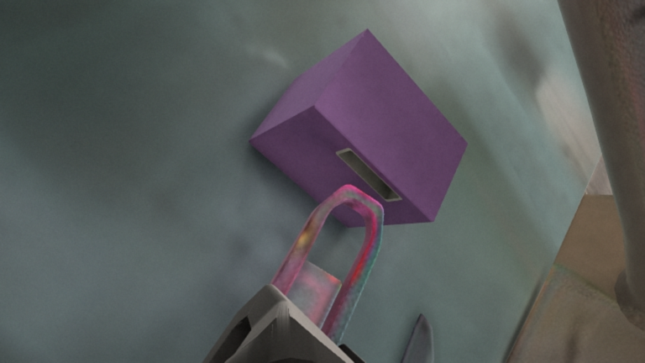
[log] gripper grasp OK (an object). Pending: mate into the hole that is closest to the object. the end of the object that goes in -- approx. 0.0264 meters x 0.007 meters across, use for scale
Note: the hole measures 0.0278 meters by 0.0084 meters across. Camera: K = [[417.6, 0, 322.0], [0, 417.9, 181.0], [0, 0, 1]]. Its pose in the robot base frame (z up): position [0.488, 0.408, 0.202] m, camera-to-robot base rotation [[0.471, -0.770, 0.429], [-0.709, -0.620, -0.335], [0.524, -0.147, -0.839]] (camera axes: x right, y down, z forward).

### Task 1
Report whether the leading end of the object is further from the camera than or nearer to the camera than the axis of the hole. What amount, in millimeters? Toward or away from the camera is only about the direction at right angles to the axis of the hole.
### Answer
3.4 mm nearer
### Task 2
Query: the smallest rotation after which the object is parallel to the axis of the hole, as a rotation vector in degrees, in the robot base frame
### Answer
[0, -1, -1]
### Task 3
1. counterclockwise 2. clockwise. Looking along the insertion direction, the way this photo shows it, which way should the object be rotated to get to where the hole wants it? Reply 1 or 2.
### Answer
2
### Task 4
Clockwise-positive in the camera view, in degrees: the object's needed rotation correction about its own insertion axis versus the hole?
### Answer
16°
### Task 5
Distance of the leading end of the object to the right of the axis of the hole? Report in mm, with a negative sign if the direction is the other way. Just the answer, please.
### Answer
1.5
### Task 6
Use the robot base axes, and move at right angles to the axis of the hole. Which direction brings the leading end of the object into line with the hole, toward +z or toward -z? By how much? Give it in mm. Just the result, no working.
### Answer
3.7 mm -z
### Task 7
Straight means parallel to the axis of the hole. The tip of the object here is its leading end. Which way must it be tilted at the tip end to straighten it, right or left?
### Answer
right
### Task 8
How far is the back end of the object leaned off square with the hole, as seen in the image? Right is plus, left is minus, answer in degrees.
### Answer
2°
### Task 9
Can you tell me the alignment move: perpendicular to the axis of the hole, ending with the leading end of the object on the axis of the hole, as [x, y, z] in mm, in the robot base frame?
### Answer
[0.0, -0.3, -3.7]
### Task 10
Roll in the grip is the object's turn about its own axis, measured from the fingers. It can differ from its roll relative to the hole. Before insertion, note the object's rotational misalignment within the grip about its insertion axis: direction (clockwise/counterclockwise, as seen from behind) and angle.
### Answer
Counterclockwise, 12°
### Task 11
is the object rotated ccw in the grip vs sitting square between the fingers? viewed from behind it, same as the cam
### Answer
yes
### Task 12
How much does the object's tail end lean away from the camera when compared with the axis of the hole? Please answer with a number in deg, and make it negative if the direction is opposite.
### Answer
-1
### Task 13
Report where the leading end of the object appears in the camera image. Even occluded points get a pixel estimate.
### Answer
(362,196)
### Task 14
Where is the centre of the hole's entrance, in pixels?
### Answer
(369,176)
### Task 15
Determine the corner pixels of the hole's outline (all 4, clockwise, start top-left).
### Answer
(337,154), (351,150), (400,197), (385,199)
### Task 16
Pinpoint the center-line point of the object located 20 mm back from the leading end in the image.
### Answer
(338,243)
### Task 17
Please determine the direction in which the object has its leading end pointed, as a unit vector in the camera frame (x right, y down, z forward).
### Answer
[0.45, -0.78, 0.44]
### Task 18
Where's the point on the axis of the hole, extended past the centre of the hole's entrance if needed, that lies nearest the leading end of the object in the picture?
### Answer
(357,198)
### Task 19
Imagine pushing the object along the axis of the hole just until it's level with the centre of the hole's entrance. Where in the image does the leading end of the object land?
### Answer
(374,174)
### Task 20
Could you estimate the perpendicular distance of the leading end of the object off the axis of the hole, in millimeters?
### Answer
3.7
